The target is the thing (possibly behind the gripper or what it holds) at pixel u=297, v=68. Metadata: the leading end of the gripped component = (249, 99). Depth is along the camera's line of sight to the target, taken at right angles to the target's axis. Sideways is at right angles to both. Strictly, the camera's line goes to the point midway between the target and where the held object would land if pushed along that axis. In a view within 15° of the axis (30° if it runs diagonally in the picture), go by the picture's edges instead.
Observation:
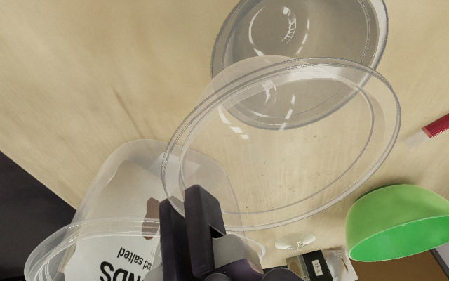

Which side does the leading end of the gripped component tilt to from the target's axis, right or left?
Left
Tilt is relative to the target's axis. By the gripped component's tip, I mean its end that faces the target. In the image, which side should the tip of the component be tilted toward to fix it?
Right
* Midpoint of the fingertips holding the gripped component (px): (192, 199)
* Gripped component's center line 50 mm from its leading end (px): (280, 166)
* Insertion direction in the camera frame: [-0.11, -0.72, 0.68]
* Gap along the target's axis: 8.5 mm
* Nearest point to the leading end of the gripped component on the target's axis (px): (302, 76)
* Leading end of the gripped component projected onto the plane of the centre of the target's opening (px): (246, 90)
